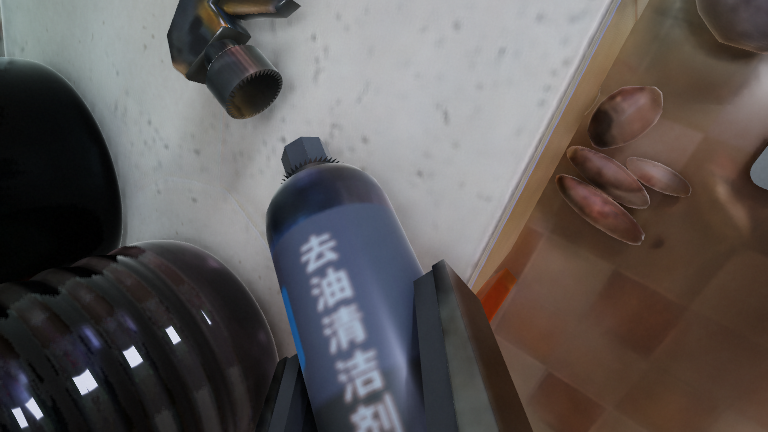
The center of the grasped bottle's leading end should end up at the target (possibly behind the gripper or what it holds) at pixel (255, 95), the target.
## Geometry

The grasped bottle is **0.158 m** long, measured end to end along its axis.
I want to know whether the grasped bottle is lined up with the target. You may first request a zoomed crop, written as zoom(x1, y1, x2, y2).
zoom(180, 50, 430, 300)
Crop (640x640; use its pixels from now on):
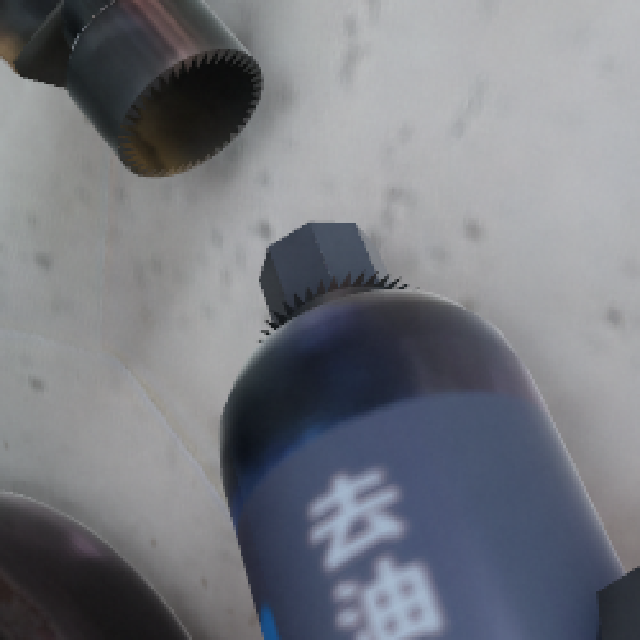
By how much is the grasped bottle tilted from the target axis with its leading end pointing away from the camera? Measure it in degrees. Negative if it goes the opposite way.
21
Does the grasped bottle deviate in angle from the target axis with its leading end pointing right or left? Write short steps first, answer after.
Leading end at (318, 264)
50 mm back along its center line: (407, 506)
If it were straight, that would be at (504, 486)
The difference has a component of 82.5 px left
At about 6.44 px/mm, that's 82.5 / 6.44 = 12.8 mm
Its back end leans asin(12.8 / 50) = 15° that way, so its leading end points right
Answer: right
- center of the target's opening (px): (193, 116)
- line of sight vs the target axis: 58°
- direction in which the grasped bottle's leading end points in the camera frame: [-0.36, -0.79, 0.50]
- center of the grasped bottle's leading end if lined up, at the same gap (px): (317, 265)
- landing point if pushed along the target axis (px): (194, 115)
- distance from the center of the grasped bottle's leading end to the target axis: 0.3 mm
